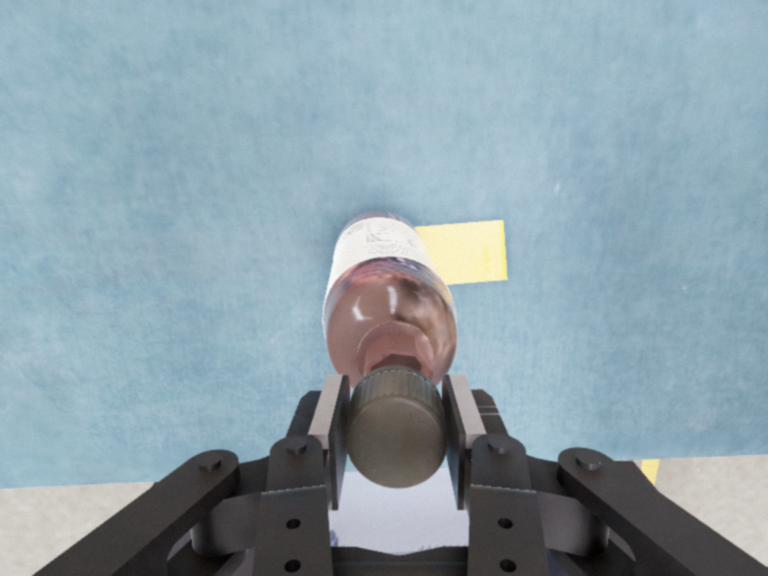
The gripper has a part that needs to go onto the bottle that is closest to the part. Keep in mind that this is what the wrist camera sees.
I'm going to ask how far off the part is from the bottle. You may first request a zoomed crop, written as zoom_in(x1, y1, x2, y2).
zoom_in(290, 300, 460, 470)
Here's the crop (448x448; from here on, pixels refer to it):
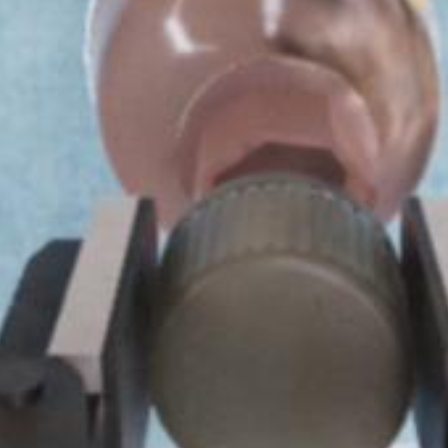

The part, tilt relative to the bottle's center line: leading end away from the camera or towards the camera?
away

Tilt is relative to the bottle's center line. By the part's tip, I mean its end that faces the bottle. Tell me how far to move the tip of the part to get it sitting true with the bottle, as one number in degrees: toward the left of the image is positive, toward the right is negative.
4°

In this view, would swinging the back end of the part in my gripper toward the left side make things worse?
Yes

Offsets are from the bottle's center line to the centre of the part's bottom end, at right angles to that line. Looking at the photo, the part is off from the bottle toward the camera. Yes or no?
Yes

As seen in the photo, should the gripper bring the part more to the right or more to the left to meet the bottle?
It should bring it more to the right.

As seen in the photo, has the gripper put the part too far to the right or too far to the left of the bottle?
It has put it too far to the left.
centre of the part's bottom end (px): (280, 289)
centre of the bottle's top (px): (285, 214)
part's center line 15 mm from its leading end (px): (280, 357)
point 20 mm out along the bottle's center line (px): (299, 293)
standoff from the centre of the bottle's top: 19.7 mm
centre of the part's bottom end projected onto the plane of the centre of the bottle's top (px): (269, 211)
